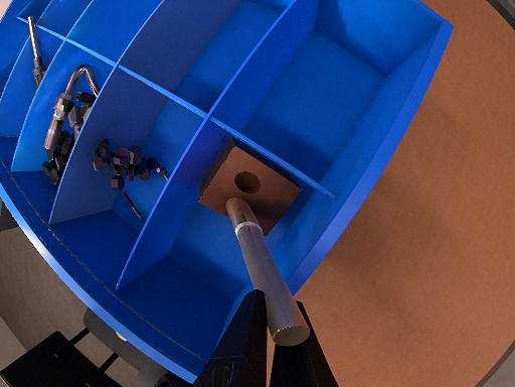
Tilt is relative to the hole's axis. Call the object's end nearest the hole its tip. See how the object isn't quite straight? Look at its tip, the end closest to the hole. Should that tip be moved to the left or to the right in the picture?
Right
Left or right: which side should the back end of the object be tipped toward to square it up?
Left
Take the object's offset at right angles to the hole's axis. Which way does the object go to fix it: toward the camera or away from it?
Toward the camera, 14.6 mm.
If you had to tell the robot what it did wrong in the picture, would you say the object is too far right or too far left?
I'd say it's too far left.
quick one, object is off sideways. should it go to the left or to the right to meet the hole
to the right
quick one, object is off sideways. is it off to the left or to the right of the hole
to the left
